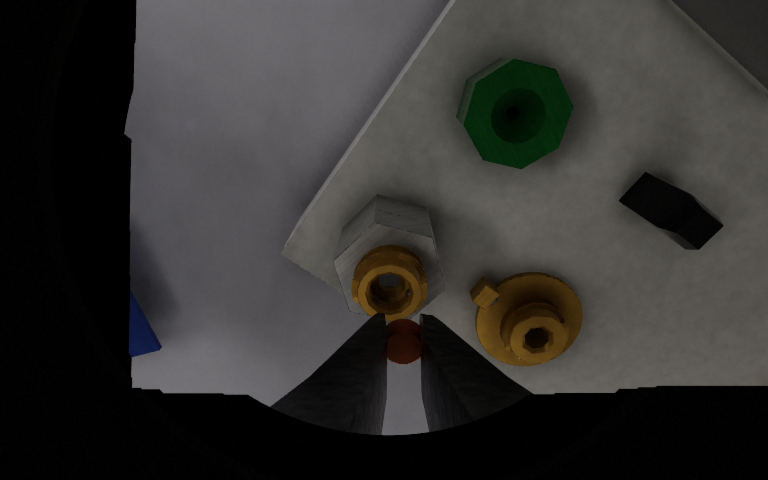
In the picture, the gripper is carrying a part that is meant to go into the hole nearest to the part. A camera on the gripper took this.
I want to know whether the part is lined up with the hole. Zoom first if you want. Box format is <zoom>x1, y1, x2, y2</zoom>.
<zoom>310, 240, 440, 370</zoom>
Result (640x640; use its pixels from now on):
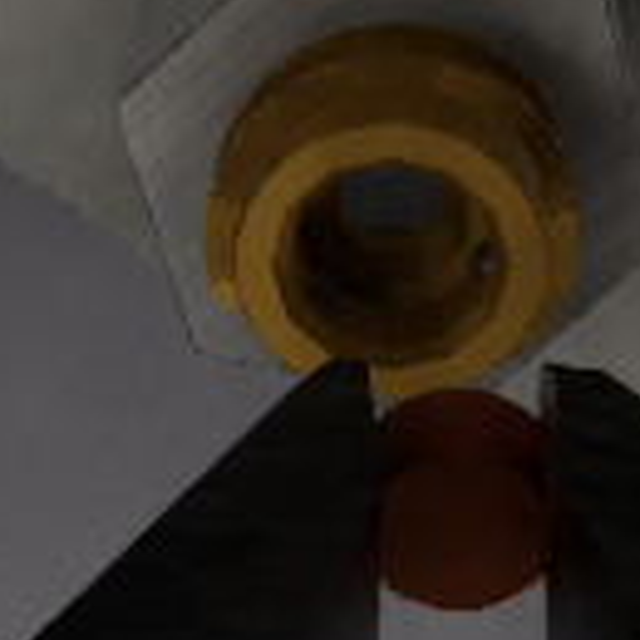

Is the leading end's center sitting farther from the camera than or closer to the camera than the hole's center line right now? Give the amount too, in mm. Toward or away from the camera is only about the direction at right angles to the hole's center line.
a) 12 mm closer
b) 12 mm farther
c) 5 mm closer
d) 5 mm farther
d

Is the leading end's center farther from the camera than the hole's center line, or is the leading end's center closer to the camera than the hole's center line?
farther

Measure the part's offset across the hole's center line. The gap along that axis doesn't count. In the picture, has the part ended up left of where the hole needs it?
No

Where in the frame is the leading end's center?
[456, 467]

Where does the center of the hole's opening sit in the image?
[391, 266]

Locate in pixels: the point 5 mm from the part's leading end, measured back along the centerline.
[459, 515]

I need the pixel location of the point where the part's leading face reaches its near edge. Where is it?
[456, 375]

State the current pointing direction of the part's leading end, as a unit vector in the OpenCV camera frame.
[0.01, -0.35, 0.94]

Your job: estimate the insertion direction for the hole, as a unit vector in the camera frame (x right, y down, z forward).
[0.02, -0.37, 0.93]

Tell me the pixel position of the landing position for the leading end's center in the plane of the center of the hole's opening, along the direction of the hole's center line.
[453, 341]

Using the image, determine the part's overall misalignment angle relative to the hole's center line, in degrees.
1
